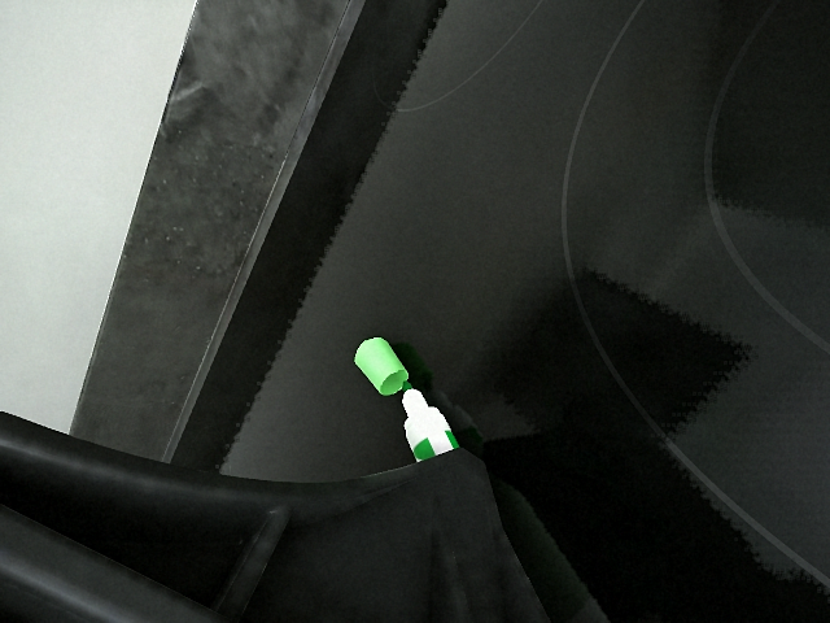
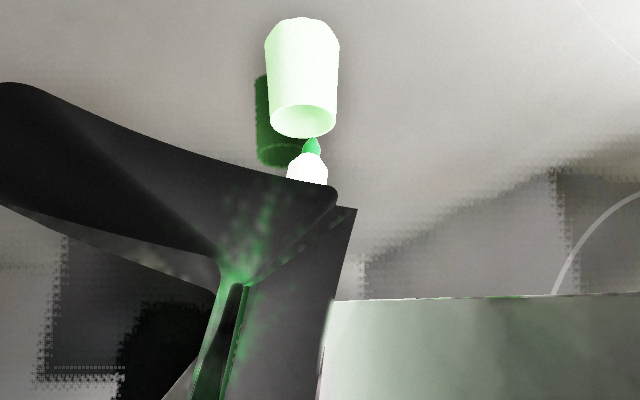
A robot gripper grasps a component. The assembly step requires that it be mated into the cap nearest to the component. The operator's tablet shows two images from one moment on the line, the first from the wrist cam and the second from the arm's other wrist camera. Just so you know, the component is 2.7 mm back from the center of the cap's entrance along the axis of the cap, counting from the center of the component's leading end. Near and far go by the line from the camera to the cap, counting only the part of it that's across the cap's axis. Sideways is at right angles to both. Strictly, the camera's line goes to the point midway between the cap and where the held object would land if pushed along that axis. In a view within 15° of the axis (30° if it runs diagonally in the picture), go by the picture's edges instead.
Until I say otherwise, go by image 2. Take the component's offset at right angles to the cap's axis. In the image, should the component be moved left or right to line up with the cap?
Left

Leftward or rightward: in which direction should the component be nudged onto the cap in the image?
Leftward

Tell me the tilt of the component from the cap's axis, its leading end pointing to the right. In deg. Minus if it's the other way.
8.9

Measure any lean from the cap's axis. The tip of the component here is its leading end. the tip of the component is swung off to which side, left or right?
right

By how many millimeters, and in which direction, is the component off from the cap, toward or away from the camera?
3.3 mm away from the camera

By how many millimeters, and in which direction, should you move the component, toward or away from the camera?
3.3 mm toward the camera

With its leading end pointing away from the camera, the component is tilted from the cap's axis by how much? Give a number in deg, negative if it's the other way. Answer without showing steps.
7.2
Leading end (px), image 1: [404, 381]
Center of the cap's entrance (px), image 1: [394, 382]
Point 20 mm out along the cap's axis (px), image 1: [418, 415]
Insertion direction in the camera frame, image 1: [-0.55, -0.53, 0.65]
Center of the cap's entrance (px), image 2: [303, 121]
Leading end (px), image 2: [313, 138]
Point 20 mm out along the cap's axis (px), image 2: [304, 200]
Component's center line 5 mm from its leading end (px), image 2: [310, 155]
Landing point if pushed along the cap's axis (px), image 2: [313, 129]
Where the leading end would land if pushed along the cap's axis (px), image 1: [401, 377]
